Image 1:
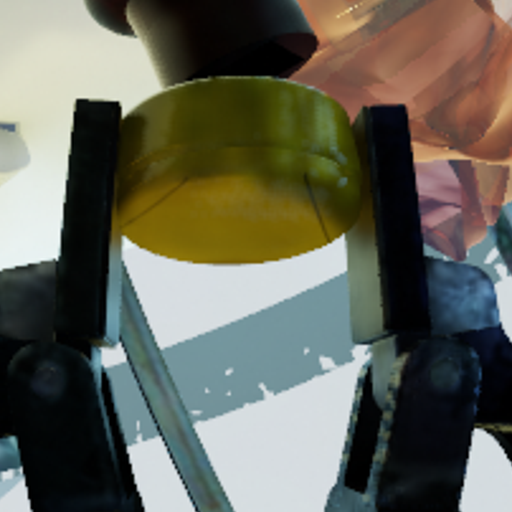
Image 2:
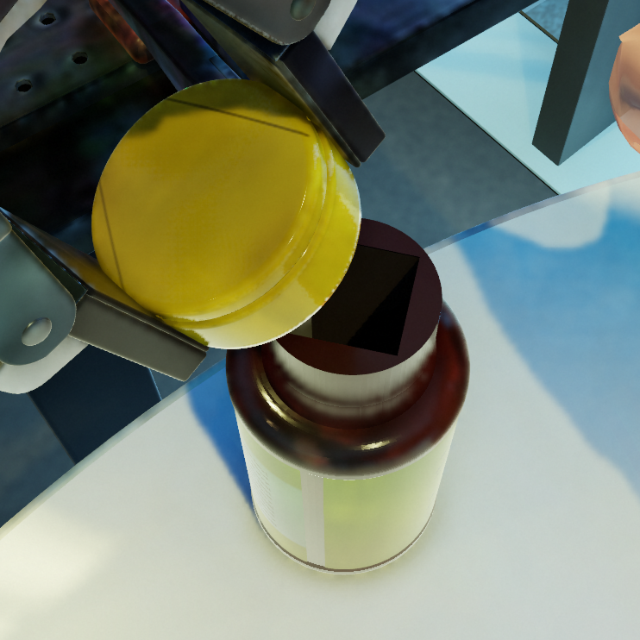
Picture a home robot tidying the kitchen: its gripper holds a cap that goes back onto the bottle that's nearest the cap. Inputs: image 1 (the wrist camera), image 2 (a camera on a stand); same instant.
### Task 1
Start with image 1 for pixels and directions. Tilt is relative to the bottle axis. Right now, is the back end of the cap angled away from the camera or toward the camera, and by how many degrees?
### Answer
Toward the camera, 18.4 degrees

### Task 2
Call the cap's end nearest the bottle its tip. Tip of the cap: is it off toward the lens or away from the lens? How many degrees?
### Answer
Away from the lens, 18.4°

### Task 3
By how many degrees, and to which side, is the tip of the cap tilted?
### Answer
18.1° to the right

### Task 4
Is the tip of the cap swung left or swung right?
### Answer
It's swung right.

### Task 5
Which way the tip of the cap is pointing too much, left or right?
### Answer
It points too much to the right.

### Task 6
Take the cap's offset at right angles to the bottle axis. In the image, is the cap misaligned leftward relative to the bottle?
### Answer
Yes

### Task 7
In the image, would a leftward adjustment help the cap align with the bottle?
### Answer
No

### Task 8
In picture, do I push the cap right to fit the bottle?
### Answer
Yes

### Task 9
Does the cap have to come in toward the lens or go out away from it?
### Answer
out

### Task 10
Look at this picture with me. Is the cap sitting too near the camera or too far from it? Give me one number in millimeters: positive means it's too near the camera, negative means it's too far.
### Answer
+15.9 mm

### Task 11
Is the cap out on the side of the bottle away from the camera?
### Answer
No
